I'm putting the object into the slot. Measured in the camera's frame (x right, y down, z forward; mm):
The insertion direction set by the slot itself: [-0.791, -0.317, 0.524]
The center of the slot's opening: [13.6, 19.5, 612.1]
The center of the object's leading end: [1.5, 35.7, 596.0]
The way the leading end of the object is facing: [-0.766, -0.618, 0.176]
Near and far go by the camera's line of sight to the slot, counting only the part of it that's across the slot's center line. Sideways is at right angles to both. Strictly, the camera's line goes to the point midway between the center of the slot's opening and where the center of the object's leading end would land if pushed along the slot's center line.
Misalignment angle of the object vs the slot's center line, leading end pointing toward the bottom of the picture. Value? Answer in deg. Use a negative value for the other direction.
-16

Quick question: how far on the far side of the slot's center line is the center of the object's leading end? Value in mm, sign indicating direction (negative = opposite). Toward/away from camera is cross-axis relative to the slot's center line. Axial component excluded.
-16

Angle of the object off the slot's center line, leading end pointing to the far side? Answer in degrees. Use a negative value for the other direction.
-22

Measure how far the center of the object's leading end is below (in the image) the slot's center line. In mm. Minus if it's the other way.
20
